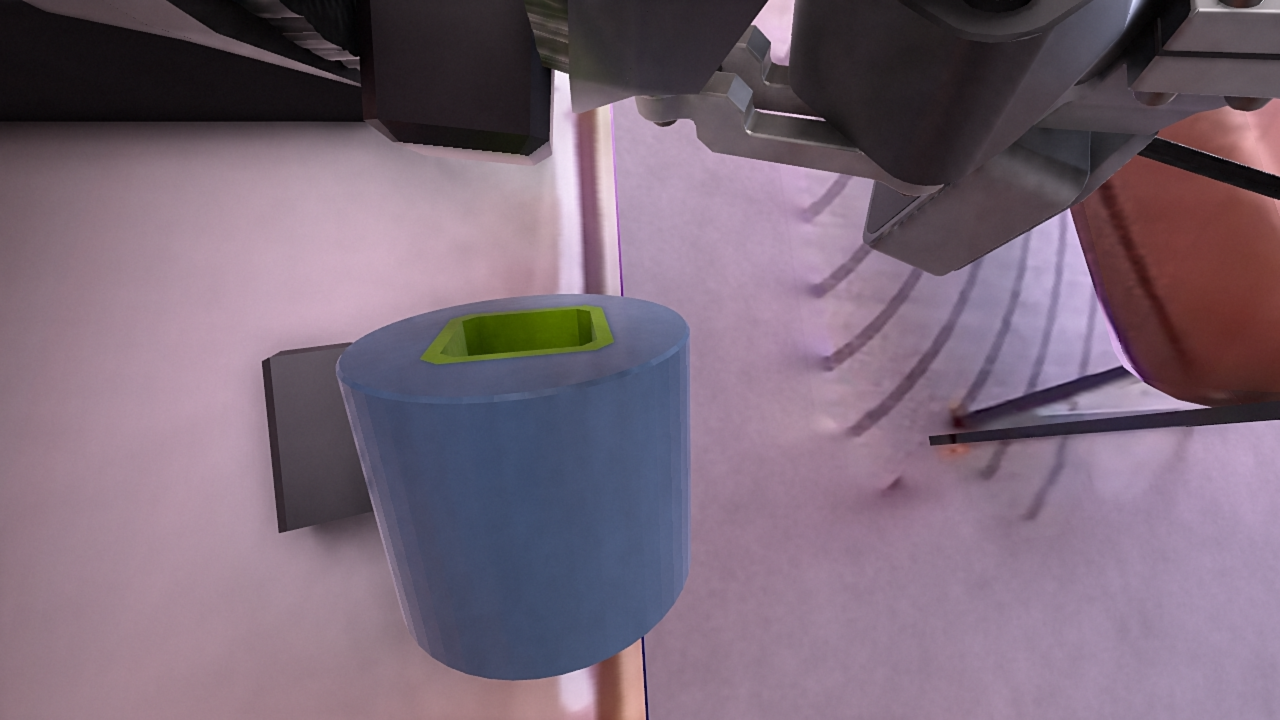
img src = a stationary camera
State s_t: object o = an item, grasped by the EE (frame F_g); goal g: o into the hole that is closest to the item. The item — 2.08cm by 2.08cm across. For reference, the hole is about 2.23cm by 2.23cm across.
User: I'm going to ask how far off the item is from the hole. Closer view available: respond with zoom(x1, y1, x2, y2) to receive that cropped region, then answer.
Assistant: zoom(80, 0, 680, 600)
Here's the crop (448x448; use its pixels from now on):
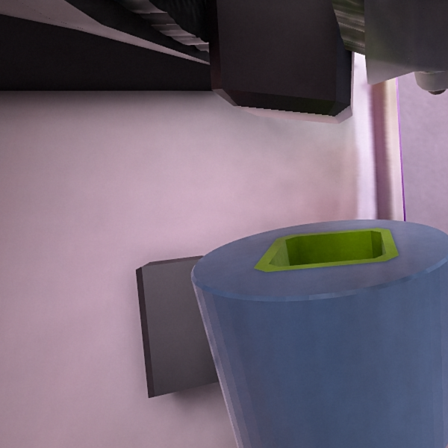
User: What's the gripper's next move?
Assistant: Swing the item's tail end 8° left, pivoting on its leading end. Move the item 4 mm right and 4 mm to the far side. Then guide it straight in.
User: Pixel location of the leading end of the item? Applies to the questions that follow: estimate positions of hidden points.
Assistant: [292, 116]
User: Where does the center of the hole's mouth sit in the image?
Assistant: [331, 246]
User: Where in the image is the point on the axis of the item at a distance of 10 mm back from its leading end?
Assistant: [291, 53]
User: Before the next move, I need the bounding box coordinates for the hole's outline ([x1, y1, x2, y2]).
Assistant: [265, 229, 387, 267]
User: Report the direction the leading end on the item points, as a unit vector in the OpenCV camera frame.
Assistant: [-0.08, 0.96, 0.28]
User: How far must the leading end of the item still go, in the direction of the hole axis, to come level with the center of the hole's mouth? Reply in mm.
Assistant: 26 mm
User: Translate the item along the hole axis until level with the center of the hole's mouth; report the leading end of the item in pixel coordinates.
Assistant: [312, 253]
